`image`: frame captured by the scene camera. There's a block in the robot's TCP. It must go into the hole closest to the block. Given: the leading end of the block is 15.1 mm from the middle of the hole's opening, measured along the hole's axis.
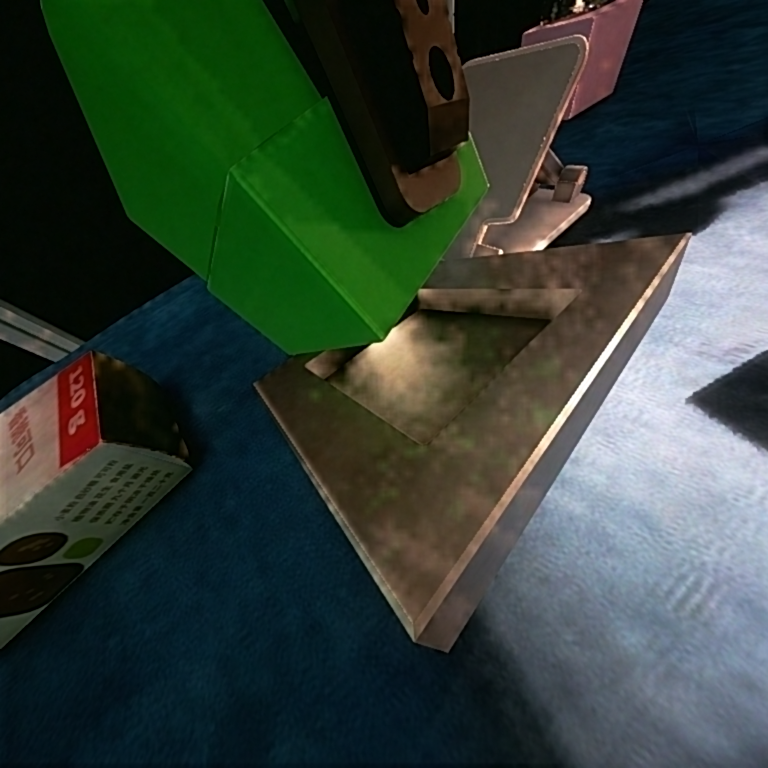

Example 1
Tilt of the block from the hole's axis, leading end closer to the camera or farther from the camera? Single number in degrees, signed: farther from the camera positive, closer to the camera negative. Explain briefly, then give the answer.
If it were straight, the block would be seen about 76° from end-on
It's seen about 76° from end-on
Its tail end leans 76 - 76 = 0°
Answer: 0

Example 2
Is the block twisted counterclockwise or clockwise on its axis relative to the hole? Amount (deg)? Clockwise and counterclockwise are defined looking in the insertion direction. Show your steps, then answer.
Across its leading end, its midline runs from [323, 352] to [410, 236]
Matched to the hole, that would run from [317, 352] to [419, 231]
So it's rolled about 10° counterclockwise
Answer: 10° counterclockwise

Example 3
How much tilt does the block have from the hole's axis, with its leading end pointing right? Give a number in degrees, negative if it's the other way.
+17

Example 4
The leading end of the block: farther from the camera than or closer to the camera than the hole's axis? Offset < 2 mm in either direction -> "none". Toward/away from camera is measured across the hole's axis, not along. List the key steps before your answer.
Leading end at [372, 287], hole at [417, 334]
Gap along the axis ≈ 15.1 mm
Pushed straight in, it lands at [386, 323]
Its miss has a component of 21.4 px farther from the camera
Scale that way ≈ 1.17 px/mm
Offset = 21.4 / 1.17 = 18.3 mm
Answer: farther

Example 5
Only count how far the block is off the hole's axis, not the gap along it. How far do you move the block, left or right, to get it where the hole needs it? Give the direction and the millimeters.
9.2 mm right

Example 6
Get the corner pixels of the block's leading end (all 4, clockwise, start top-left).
[364, 264], [490, 188], [392, 344], [290, 356]

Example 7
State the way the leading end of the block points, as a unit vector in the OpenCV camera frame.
[0.61, 0.59, 0.53]

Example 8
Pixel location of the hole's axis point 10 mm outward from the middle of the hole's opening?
[408, 307]

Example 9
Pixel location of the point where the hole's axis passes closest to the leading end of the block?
[403, 291]
